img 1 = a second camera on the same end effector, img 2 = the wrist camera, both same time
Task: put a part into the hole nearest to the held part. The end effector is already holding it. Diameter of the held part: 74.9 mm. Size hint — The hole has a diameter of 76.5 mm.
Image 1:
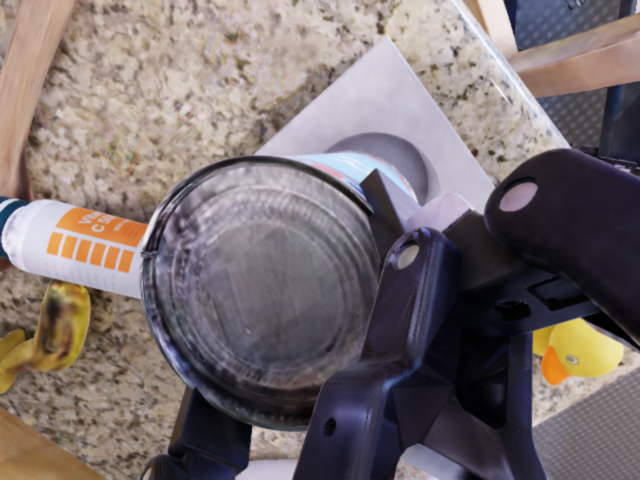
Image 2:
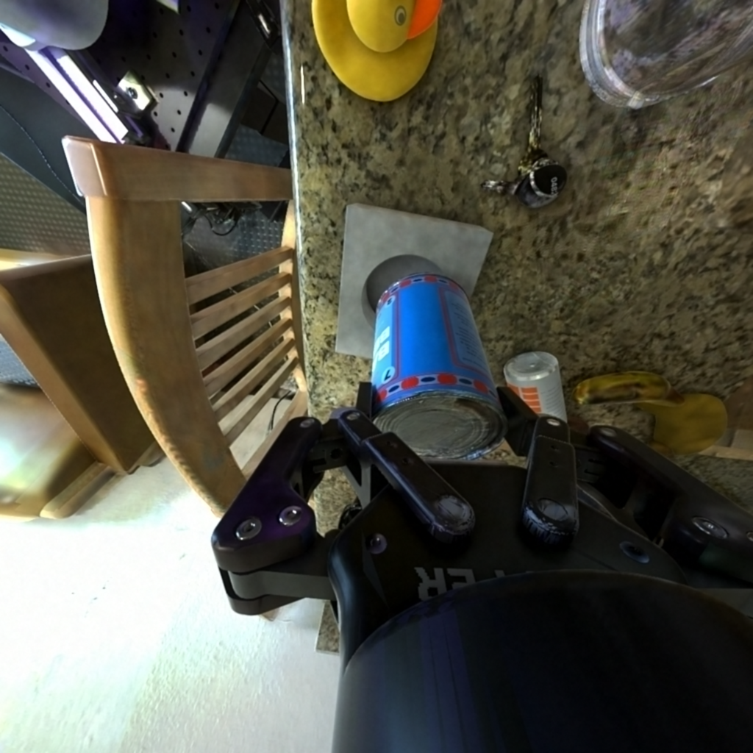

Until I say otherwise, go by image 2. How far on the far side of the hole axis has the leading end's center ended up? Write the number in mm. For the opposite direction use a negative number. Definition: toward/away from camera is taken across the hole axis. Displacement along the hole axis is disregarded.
6.5
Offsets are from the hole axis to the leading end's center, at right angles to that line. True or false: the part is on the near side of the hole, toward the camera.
False
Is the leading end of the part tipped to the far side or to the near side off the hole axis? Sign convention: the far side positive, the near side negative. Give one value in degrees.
-14
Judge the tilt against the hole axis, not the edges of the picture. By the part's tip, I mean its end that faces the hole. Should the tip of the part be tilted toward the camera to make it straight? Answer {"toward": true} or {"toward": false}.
{"toward": false}
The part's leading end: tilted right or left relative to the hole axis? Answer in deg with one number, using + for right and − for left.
-1
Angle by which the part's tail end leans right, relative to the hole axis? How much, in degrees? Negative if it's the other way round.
1
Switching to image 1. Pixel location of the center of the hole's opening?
[370, 203]
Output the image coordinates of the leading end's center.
[347, 223]
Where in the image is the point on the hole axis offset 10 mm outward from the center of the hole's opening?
[372, 208]
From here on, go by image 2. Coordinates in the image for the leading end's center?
[422, 315]
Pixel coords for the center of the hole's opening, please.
[405, 302]
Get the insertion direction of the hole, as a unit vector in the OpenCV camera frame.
[0.10, -0.56, 0.82]
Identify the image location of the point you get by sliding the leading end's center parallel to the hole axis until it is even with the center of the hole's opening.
[421, 308]
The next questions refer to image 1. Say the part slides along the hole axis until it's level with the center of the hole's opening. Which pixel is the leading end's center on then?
[347, 215]
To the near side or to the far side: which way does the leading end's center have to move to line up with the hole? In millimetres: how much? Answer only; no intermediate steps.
near side, 4.9 mm
